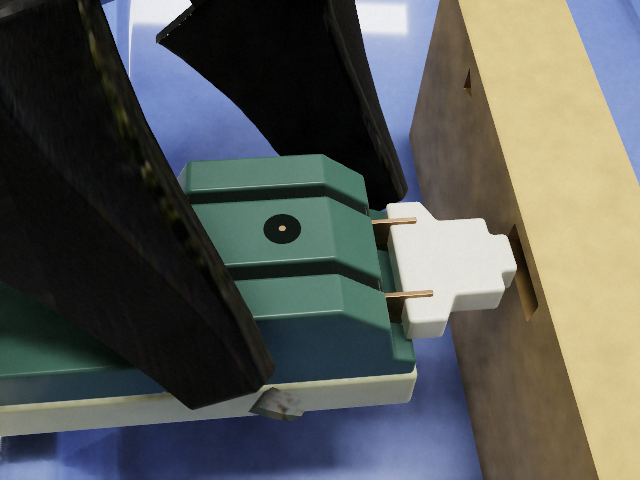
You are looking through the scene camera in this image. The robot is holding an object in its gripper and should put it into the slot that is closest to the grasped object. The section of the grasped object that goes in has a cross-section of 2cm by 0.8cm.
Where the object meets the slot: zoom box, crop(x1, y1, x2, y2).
crop(220, 90, 610, 480)
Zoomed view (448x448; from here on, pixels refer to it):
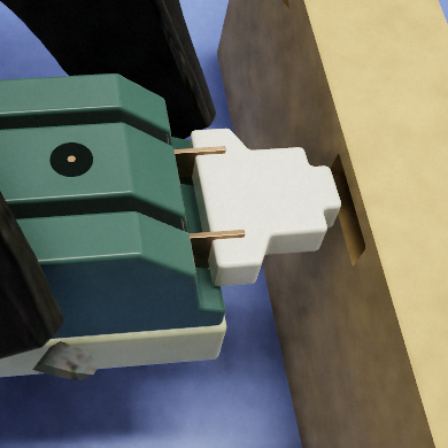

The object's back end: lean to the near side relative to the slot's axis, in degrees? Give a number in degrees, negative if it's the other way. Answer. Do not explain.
0

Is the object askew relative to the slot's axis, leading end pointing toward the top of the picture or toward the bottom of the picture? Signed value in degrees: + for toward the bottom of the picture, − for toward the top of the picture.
1

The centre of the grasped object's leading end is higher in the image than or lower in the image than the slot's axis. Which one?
Higher

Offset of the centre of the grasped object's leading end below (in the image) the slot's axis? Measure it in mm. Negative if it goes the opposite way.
-2.7

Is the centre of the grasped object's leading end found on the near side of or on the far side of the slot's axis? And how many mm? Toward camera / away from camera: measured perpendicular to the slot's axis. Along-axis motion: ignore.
Near side, 1.9 mm

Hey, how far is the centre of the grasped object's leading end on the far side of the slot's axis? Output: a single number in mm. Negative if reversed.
-1.9

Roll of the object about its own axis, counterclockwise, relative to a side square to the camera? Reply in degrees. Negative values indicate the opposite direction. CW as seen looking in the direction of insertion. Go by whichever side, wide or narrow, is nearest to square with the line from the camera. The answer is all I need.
34

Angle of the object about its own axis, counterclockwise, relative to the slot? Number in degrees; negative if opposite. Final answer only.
7

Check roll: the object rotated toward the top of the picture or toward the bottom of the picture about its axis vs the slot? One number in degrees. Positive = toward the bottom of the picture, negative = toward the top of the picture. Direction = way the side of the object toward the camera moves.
-7
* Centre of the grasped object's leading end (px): [331, 196]
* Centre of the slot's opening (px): [345, 209]
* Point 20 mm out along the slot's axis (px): [246, 217]
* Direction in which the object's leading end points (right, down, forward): [0.99, -0.06, 0.08]
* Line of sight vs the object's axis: 71°
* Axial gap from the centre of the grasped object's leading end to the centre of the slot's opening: 3.2 mm
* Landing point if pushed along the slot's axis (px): [347, 195]
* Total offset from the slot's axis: 3.3 mm
